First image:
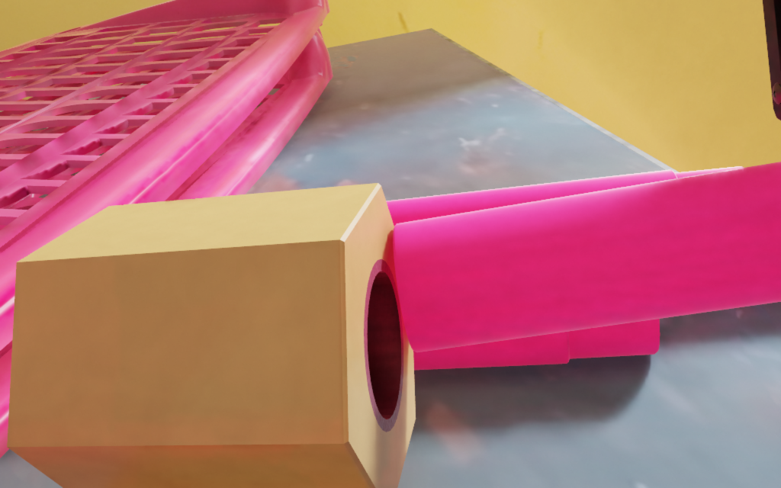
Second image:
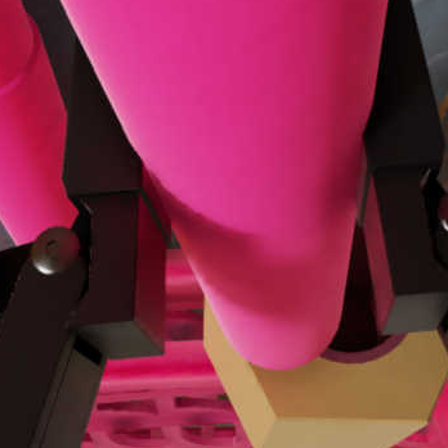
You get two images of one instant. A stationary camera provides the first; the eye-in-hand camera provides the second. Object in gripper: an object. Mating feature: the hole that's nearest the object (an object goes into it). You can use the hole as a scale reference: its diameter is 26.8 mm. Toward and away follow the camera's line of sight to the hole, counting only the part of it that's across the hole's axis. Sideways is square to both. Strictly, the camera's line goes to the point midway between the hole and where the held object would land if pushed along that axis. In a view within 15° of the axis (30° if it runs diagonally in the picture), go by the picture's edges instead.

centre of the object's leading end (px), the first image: (405, 287)
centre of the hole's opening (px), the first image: (385, 344)
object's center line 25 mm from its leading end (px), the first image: (531, 268)
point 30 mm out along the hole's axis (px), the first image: (552, 337)
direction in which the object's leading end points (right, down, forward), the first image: [-0.98, 0.15, 0.12]
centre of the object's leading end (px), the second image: (279, 304)
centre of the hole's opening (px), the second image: (346, 287)
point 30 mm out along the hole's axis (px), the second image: (372, 238)
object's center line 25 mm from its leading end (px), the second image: (275, 272)
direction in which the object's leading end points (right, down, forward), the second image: [0.04, 0.52, 0.86]
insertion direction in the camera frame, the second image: [-0.08, 0.56, 0.83]
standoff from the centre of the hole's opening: 1.8 mm
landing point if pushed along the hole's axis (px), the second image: (279, 306)
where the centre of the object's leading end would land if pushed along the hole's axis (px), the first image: (396, 288)

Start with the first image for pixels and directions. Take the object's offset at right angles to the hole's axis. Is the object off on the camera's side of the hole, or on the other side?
the other side

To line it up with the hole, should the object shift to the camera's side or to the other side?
the camera's side

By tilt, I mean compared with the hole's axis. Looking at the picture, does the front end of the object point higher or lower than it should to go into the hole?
lower

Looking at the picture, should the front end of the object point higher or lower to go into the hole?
higher

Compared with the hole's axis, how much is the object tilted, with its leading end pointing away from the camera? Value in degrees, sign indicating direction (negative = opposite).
-5

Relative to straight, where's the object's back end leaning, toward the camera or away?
It's leaning away from the camera.

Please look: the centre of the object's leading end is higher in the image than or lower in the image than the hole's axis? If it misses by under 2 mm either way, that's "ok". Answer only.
higher

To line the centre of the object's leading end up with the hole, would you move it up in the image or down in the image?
down
